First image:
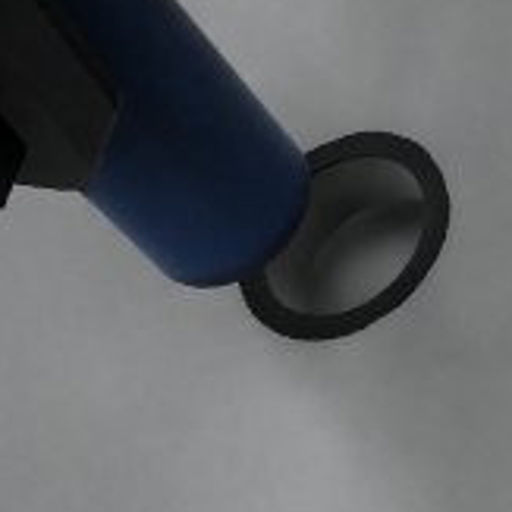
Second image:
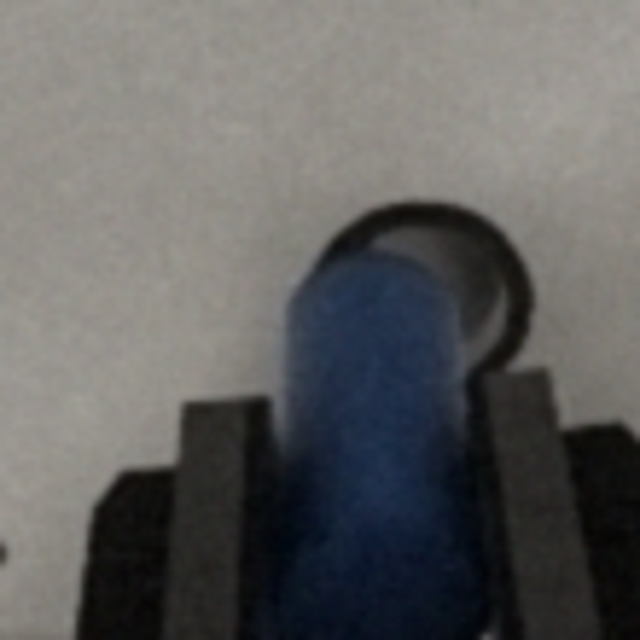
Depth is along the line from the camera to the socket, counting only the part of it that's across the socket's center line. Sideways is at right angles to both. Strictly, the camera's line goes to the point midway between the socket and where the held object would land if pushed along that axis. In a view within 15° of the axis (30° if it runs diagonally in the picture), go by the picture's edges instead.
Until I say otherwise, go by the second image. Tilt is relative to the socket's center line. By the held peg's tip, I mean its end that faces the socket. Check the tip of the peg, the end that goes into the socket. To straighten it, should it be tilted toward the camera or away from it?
Away from it
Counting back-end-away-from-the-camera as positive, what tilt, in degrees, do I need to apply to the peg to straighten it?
-3.8 degrees
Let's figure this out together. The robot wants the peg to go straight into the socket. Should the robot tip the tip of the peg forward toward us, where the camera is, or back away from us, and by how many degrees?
Back away from us, 3.8 degrees.
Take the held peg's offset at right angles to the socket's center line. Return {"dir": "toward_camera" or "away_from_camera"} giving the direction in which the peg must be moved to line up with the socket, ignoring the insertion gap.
{"dir": "away_from_camera"}
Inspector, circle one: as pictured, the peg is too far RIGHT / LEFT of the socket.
Left
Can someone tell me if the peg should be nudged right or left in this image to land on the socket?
It should be nudged right.
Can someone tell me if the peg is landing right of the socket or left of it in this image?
It's landing left of it.
